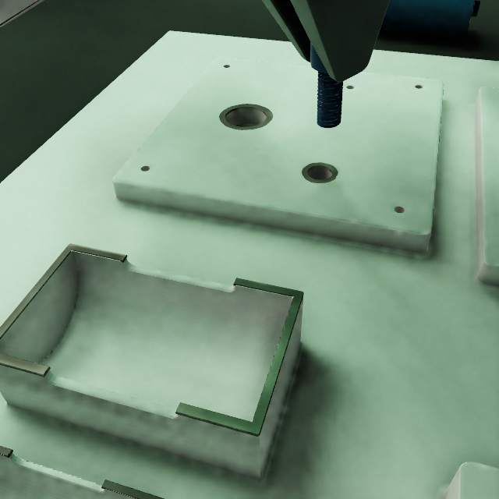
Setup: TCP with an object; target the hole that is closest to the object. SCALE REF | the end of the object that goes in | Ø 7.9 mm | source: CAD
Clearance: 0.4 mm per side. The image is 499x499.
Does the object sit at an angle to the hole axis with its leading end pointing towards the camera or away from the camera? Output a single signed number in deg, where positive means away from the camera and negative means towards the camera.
3
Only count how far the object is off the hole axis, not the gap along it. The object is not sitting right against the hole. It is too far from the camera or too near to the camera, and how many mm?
Too far from the camera, by 1.1 mm.
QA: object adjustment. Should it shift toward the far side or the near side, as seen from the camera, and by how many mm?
Near side, 1.1 mm
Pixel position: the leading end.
[328, 121]
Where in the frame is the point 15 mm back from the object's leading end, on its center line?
[330, 79]
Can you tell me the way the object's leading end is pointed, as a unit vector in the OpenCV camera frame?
[0.07, 0.70, 0.71]
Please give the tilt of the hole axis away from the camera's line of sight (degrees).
56°
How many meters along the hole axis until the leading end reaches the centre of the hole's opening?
0.0194 m
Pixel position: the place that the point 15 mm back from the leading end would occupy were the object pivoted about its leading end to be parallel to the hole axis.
[332, 78]
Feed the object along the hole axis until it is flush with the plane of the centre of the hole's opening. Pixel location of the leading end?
[324, 171]
